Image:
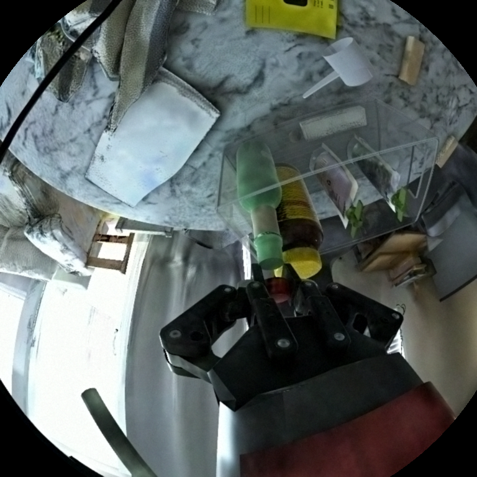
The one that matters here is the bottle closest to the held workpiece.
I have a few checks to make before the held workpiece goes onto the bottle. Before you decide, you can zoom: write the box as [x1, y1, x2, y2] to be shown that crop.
[230, 230, 330, 330]
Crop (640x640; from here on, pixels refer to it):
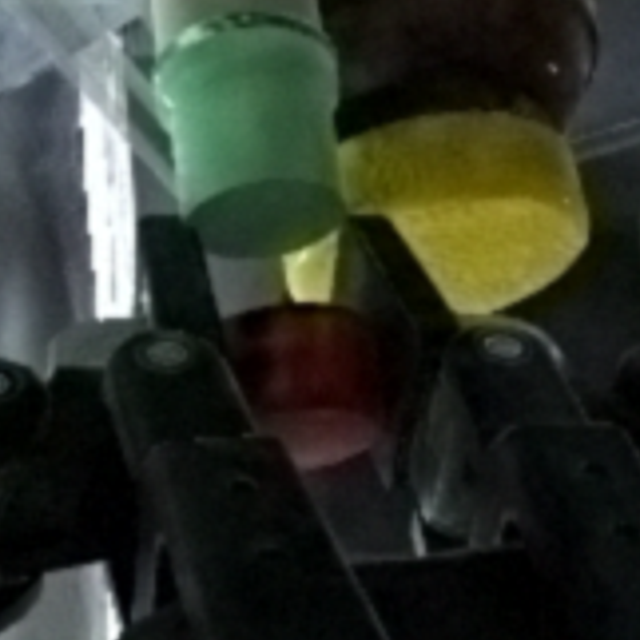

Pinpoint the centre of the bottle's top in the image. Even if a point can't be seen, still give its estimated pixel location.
(265, 222)

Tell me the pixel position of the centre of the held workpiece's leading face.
(279, 345)

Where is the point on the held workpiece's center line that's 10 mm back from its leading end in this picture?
(288, 418)

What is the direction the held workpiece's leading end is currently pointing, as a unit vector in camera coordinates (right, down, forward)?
[-0.02, -0.78, 0.63]

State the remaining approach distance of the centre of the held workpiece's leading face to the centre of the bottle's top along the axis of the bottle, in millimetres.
17 mm

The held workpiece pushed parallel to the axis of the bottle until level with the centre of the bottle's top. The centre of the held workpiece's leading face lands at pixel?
(264, 229)

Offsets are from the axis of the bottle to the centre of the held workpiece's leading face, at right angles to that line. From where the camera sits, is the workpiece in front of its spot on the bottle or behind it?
behind

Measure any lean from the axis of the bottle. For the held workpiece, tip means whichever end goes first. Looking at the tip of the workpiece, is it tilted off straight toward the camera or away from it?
Away
